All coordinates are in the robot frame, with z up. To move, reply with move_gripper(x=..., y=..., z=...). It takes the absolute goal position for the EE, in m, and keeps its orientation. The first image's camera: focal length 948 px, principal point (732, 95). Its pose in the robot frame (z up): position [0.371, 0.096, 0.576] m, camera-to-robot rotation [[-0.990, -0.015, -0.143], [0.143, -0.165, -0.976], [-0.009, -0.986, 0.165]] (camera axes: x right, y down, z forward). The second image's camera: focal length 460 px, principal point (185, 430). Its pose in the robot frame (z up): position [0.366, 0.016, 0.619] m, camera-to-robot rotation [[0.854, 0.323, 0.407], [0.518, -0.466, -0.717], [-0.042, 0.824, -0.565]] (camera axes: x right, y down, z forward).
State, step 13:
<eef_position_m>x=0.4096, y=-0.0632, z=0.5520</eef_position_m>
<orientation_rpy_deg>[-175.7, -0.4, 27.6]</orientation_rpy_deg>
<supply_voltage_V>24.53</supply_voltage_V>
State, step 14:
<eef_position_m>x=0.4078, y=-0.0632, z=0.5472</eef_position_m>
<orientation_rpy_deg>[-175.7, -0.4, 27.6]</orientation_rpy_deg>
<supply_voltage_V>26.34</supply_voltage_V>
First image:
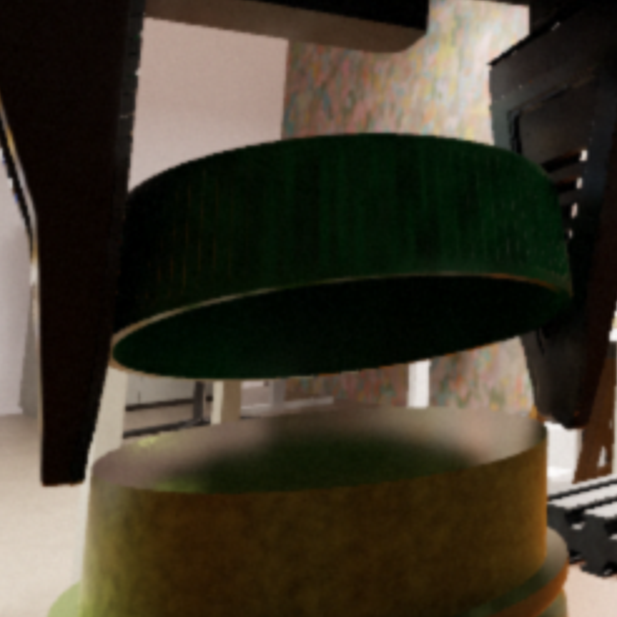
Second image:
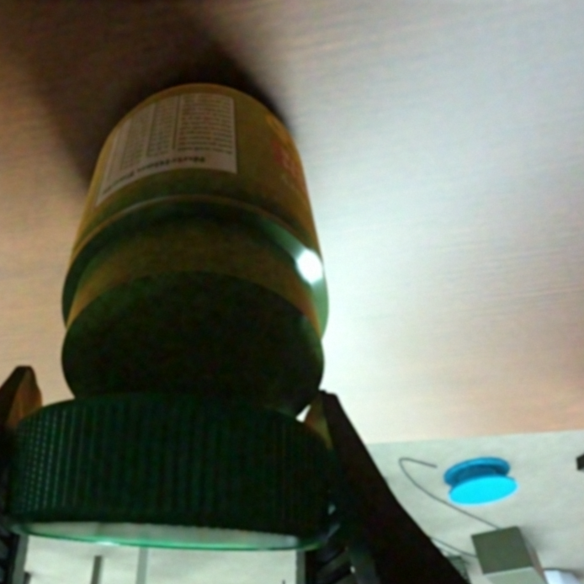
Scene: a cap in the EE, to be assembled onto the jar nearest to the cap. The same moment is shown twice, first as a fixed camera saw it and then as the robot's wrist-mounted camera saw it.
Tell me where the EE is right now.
x=0.4078, y=-0.0632, z=0.5472
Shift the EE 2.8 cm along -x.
move_gripper(x=0.3798, y=-0.0632, z=0.5472)
